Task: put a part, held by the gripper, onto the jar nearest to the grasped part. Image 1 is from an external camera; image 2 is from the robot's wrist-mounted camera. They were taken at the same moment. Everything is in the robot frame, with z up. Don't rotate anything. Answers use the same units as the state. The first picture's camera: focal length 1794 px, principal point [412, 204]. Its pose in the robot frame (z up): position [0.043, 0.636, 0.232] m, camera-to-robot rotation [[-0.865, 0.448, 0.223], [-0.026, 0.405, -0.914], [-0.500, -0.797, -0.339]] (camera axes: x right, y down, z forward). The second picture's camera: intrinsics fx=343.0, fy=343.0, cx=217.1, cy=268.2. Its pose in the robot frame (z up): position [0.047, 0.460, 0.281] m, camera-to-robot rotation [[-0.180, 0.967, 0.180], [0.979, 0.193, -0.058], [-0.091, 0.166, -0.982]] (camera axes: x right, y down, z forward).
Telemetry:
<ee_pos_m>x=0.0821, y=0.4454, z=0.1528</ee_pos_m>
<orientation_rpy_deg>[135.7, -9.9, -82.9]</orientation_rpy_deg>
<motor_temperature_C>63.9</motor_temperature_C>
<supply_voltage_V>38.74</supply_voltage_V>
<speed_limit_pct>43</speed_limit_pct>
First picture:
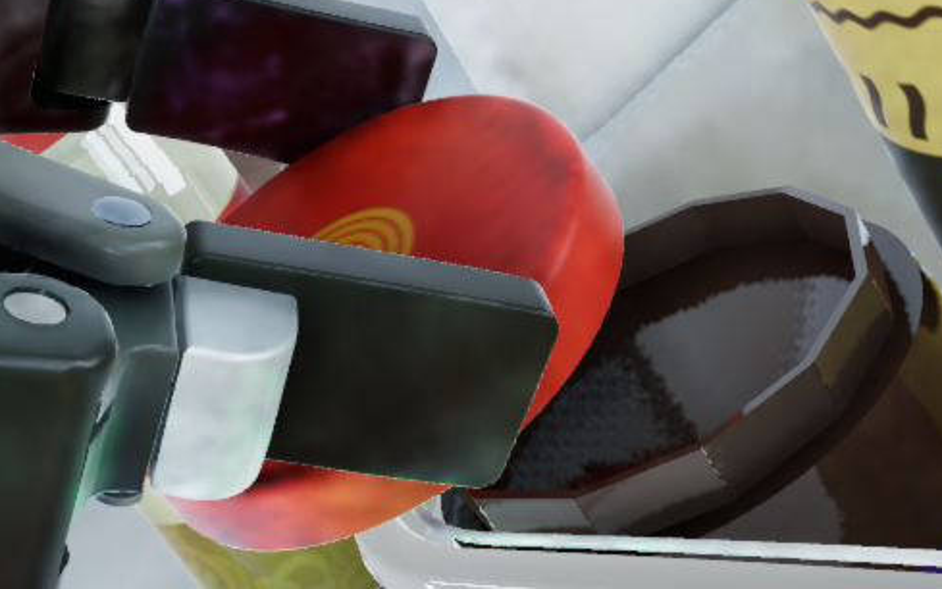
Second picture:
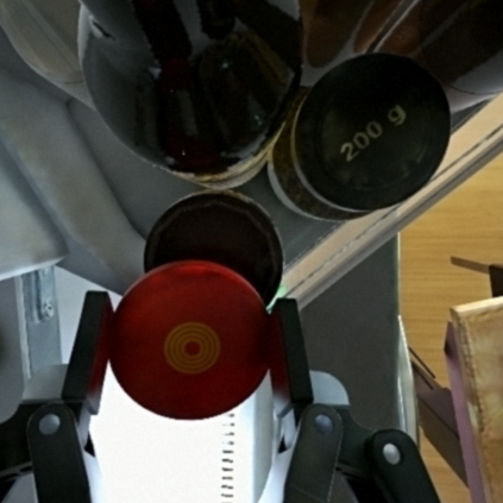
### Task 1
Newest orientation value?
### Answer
[135.7, -9.9, -82.9]
